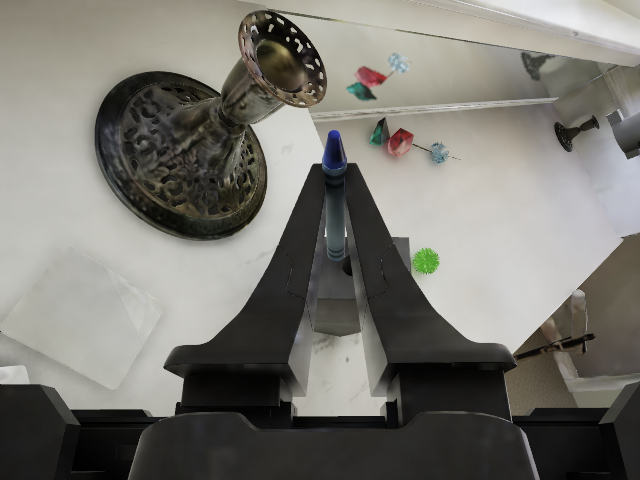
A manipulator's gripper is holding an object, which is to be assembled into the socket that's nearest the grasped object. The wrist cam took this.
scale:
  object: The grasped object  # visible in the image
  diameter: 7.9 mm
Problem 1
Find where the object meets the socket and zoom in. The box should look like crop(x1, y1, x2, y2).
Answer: crop(280, 210, 390, 320)
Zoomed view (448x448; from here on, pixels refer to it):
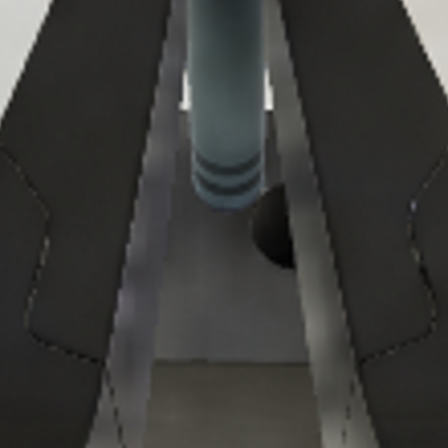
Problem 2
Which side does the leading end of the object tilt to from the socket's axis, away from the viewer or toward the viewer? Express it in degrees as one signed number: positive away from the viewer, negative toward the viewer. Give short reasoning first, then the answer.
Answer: If it were straight, the object would be seen about 25° from end-on
It's seen about 25° from end-on
Its back end leans 25 - 25 = 0°
Answer: 0
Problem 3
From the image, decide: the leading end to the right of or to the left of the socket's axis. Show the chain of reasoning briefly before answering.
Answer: Leading end at (228, 185), socket at (298, 224)
Gap along the axis ≈ 5.2 mm
Pushed straight in, it lands at (229, 204)
Its miss has a component of 69.6 px to the left
Scale that way ≈ 8.78 px/mm
Offset = 69.6 / 8.78 = 7.9 mm
Answer: left
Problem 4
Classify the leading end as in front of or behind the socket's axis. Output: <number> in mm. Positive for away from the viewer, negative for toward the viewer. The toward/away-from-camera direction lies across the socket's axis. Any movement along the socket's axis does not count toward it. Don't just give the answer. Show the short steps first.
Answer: Leading end at (228, 185), socket at (298, 224)
Gap along the axis ≈ 5.2 mm
Pushed straight in, it lands at (229, 204)
Its miss has a component of 18.8 px away from the viewer
Scale that way ≈ 8.02 px/mm
Offset = 18.8 / 8.02 = 2.3 mm
Answer: +2.3
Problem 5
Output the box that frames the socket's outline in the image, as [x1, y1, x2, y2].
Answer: [250, 180, 347, 269]
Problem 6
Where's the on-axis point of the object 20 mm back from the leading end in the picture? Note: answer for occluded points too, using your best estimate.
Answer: (227, 103)
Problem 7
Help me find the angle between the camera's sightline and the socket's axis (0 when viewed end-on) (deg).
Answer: 24
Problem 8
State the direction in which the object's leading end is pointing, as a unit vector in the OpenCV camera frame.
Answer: [0.04, 0.45, 0.89]
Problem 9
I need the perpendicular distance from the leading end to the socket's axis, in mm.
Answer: 8.3
